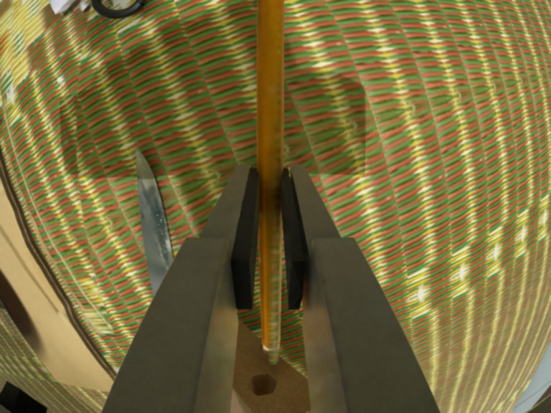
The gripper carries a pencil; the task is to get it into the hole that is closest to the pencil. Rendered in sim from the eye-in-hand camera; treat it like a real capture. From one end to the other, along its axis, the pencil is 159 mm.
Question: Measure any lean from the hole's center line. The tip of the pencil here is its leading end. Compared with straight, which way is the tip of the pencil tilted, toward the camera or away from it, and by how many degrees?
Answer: Away from the camera, 4.0°
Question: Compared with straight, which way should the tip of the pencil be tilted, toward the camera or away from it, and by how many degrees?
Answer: Toward the camera, 4.0°
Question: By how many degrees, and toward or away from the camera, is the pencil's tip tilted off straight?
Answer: 4.0 degrees, away from the camera.
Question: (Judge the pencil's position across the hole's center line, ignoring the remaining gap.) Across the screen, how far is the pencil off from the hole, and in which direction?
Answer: 4.5 mm to the right
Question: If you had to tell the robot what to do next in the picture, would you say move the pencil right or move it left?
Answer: I'd say move it left.
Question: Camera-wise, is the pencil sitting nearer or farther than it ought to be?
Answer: farther
